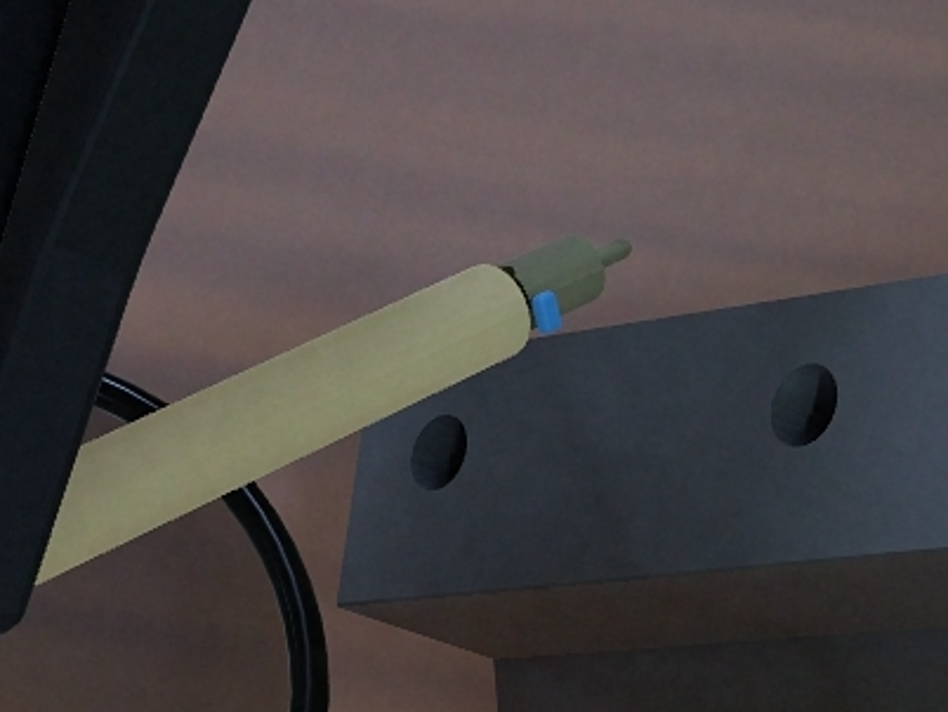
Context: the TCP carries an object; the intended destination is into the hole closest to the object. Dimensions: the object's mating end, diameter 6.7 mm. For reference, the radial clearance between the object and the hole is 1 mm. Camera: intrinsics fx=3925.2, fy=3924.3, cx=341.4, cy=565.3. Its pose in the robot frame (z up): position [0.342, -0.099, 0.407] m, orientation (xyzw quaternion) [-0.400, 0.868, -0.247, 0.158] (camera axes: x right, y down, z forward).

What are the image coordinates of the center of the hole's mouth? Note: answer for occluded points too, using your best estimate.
(803, 405)

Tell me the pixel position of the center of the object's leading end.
(628, 244)

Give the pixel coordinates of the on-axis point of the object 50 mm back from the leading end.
(254, 420)

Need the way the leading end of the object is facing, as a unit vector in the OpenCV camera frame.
[0.70, -0.36, 0.62]

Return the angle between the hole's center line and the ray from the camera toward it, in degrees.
45°

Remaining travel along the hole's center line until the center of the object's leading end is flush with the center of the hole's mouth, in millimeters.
28.1 mm

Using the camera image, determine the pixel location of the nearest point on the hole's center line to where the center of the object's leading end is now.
(612, 323)

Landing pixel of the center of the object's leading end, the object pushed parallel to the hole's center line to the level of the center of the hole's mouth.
(819, 330)

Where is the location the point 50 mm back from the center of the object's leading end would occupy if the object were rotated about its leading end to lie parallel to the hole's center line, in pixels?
(239, 71)

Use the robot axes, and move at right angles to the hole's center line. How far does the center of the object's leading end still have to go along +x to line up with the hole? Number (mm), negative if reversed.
-4.1

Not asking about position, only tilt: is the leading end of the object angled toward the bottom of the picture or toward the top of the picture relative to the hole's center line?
up

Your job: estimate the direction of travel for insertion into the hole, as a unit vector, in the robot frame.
[-0.31, -0.62, -0.73]

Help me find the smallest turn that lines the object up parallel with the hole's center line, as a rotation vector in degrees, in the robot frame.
[27, 10, -20]

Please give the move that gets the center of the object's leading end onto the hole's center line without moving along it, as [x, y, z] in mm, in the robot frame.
[-4.1, 5.8, -3.2]

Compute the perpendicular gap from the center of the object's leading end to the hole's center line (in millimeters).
7.8 mm
